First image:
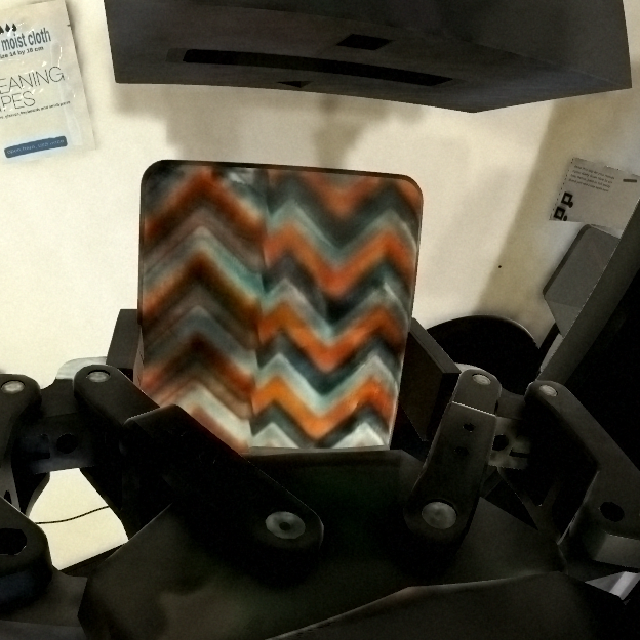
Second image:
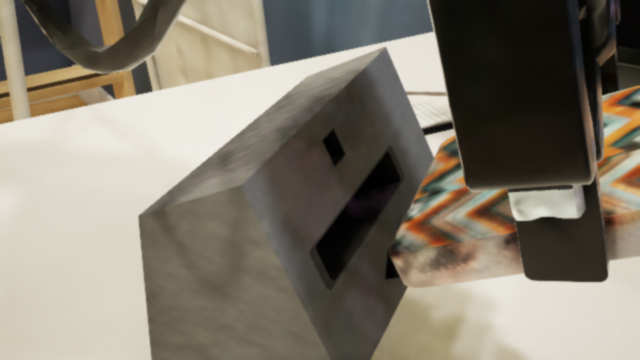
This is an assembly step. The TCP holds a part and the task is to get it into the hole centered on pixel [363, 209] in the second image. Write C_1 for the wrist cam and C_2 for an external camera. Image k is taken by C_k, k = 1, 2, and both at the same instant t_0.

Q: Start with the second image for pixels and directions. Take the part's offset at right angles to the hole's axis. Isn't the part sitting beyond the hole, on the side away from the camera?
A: No

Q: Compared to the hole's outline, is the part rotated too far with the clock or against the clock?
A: against

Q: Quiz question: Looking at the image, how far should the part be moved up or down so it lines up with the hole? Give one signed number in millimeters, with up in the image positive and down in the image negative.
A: +4 mm
